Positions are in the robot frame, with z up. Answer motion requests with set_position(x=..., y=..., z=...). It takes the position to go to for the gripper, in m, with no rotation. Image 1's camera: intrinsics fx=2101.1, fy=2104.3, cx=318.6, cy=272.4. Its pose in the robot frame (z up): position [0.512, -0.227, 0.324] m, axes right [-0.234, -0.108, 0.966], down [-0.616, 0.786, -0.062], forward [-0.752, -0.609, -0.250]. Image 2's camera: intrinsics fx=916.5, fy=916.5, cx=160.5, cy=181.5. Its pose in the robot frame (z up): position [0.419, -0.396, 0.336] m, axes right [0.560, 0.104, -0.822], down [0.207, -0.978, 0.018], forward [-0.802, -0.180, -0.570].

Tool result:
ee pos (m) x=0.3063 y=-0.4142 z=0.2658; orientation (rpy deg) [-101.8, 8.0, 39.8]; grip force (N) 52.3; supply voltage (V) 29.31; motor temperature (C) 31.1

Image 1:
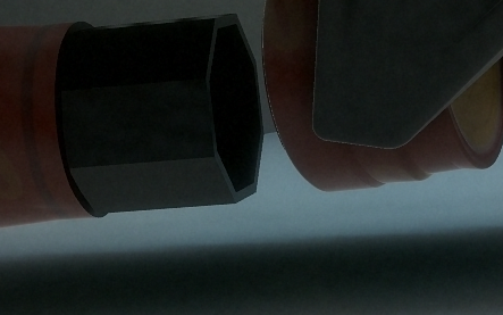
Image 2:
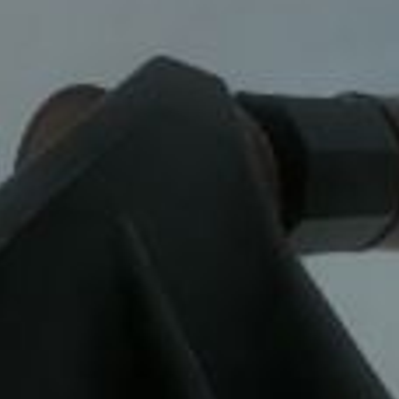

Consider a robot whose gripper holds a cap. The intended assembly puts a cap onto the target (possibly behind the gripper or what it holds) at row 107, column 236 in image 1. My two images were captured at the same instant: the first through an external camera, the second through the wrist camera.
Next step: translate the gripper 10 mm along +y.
set_position(x=0.3063, y=-0.4042, z=0.2658)
